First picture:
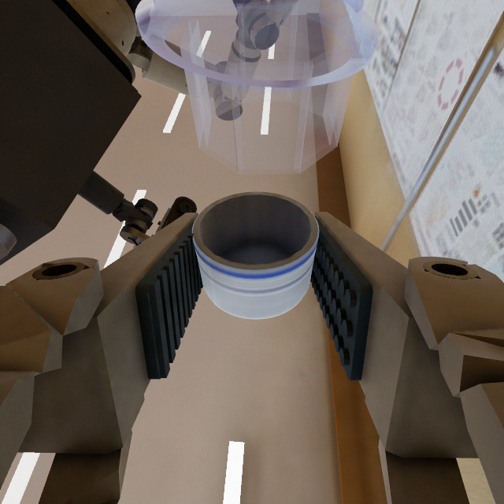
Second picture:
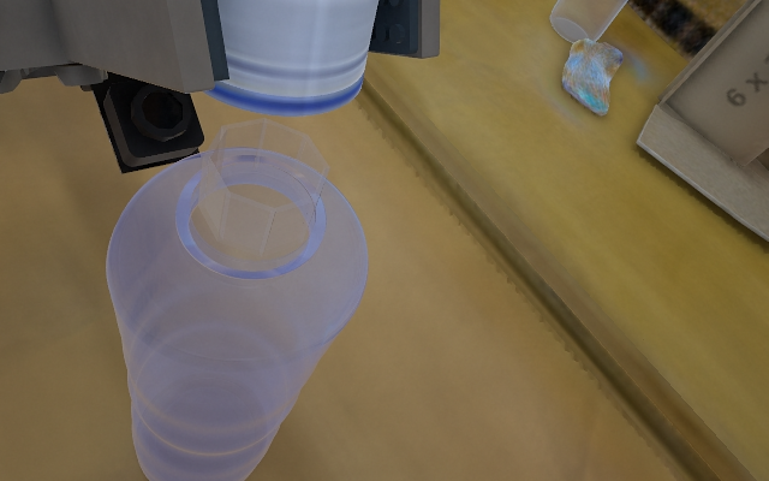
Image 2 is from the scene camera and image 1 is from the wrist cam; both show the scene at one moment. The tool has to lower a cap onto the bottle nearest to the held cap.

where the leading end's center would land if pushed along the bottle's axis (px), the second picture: x=253, y=158

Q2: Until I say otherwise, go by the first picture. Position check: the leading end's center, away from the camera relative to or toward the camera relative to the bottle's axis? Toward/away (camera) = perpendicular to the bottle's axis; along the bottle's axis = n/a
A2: toward

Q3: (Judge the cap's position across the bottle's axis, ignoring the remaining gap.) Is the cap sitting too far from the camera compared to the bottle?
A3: No
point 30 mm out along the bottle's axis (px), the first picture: x=266, y=228
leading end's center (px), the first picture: x=255, y=225
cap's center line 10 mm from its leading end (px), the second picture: x=277, y=11
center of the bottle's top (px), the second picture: x=270, y=162
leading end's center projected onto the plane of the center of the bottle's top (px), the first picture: x=252, y=137
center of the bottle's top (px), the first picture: x=268, y=131
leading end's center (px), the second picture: x=272, y=64
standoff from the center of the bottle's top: 26 mm

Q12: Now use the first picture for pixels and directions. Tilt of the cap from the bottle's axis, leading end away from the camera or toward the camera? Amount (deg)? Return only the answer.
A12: away, 10.5°

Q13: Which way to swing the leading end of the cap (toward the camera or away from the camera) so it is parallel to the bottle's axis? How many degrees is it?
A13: toward, 10.5°
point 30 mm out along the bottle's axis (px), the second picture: x=296, y=53
